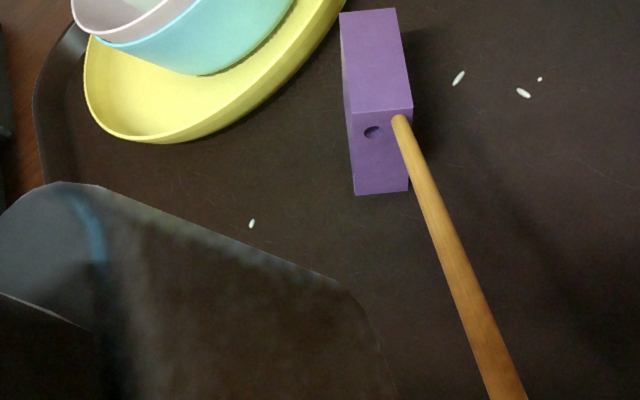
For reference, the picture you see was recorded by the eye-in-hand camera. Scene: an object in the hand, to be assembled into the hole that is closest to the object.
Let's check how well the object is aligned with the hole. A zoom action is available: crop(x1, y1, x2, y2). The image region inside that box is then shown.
crop(350, 70, 490, 210)
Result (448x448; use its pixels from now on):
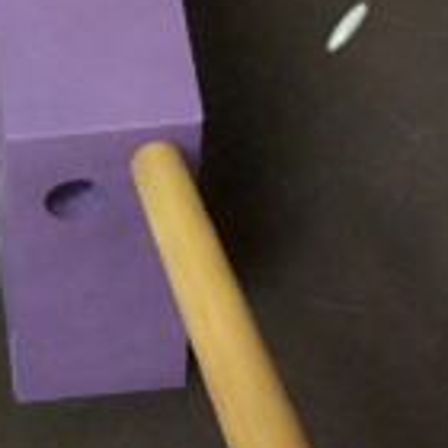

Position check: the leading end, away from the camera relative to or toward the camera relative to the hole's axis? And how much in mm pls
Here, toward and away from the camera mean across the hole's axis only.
toward, 6.1 mm

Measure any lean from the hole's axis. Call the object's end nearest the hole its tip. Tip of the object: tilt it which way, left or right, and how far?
7° to the right

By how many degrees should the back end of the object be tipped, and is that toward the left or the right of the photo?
7°, toward the left.

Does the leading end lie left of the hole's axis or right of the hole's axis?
right

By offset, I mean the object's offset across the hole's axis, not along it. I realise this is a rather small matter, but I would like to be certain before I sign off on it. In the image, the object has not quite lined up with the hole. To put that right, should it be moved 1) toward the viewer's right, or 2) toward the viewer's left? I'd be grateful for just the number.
2

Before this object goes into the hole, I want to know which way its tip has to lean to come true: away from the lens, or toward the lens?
Toward the lens

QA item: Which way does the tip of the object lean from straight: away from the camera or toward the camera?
The tip leans 15° away from the camera.
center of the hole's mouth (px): (76, 200)
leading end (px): (154, 158)
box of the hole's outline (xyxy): [44, 179, 109, 220]
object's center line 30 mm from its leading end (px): (228, 346)
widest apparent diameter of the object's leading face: 52 px
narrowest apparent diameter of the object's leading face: 41 px
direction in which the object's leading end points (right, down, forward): [-0.14, -0.64, 0.76]
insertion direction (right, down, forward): [-0.07, -0.83, 0.55]
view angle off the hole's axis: 52°
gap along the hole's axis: 1.2 mm
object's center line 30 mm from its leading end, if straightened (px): (197, 410)
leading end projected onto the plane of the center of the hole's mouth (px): (152, 148)
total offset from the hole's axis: 10.3 mm
